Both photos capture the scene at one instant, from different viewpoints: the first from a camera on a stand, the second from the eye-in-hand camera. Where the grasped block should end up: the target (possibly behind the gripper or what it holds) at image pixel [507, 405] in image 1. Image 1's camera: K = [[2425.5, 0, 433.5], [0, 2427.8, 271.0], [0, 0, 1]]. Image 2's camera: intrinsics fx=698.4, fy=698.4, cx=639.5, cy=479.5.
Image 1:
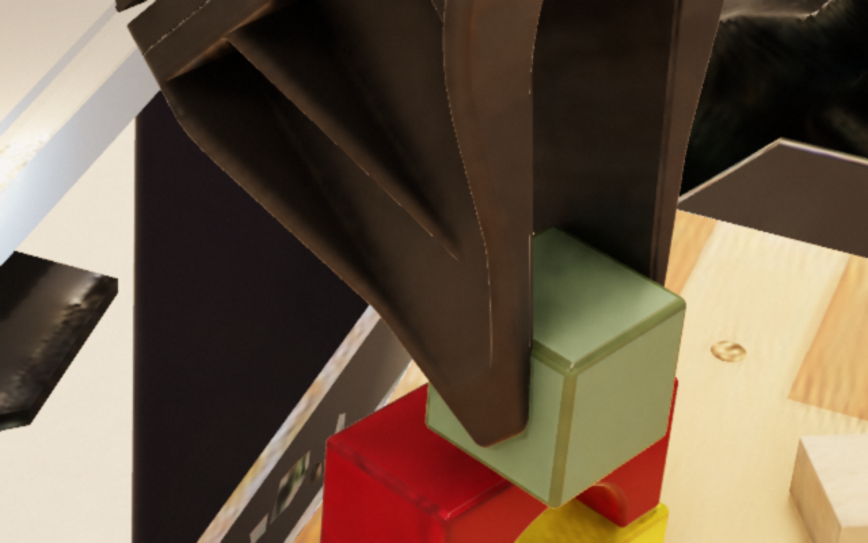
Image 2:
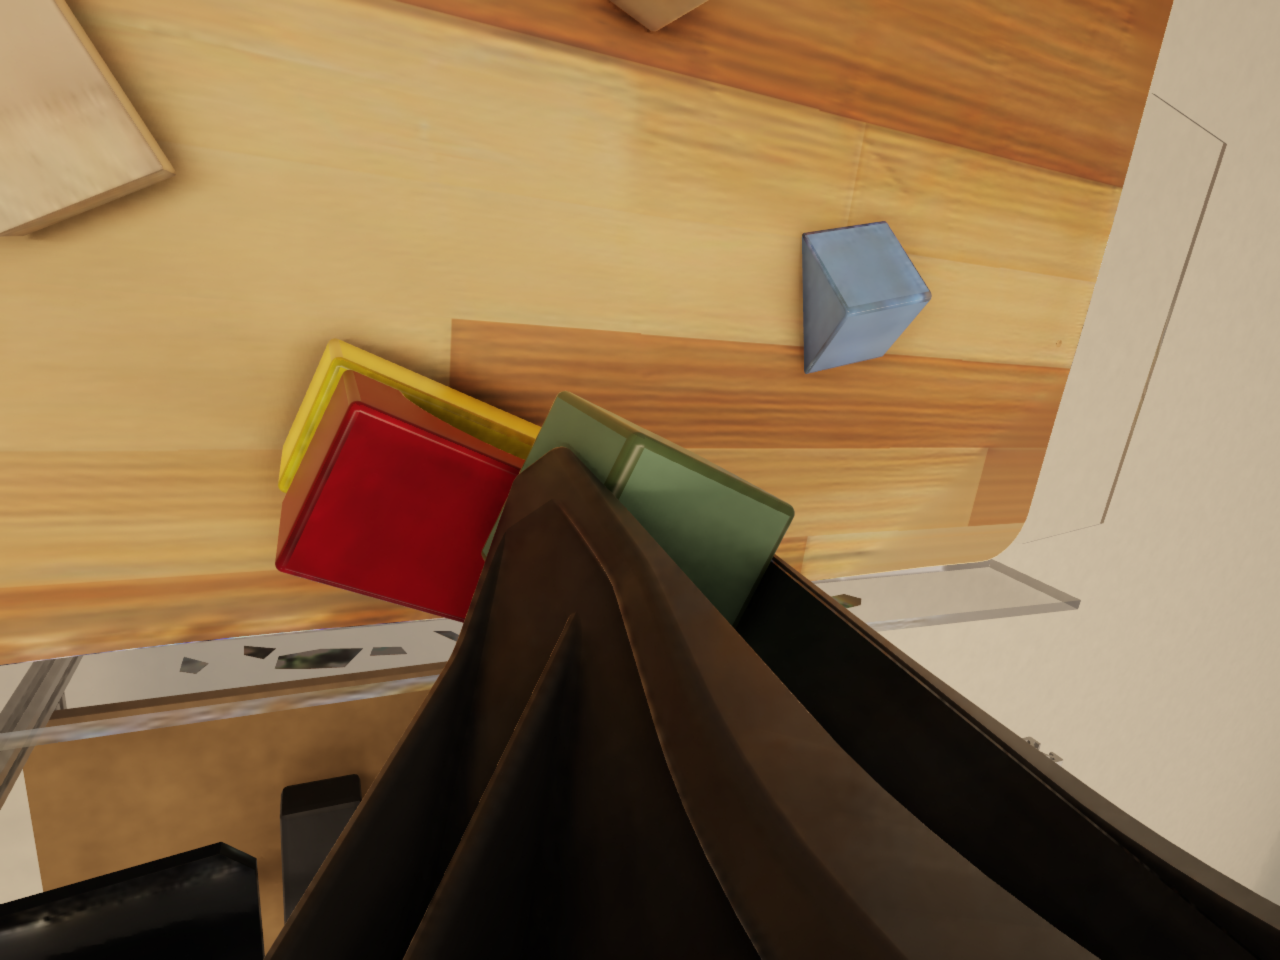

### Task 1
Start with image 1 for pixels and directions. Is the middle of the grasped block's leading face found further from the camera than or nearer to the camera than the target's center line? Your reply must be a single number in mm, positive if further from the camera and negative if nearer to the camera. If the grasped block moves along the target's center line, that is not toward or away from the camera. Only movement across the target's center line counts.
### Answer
-16.6

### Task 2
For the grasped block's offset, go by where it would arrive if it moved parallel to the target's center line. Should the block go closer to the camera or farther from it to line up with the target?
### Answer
Farther

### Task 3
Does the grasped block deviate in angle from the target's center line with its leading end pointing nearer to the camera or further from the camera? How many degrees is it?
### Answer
1 deg further

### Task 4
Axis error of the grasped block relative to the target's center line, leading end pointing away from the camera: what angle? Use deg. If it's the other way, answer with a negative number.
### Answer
1
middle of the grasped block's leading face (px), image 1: [545, 433]
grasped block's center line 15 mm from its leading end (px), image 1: [554, 361]
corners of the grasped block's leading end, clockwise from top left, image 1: [420, 428], [537, 357], [669, 438], [554, 515]
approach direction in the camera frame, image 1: [-0.08, 0.83, 0.55]
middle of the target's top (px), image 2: [494, 549]
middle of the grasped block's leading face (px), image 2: [593, 501]
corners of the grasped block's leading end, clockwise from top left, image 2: [557, 385], [698, 454], [624, 601], [475, 554]
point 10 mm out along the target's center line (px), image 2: [508, 574]
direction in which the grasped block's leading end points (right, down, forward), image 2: [-0.43, -0.30, 0.85]
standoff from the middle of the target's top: 7.6 mm
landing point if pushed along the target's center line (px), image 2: [578, 487]
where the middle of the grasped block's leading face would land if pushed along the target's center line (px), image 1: [540, 469]

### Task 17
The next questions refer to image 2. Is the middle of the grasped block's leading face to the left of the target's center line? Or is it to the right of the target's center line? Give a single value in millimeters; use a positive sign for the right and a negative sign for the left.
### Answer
15.5
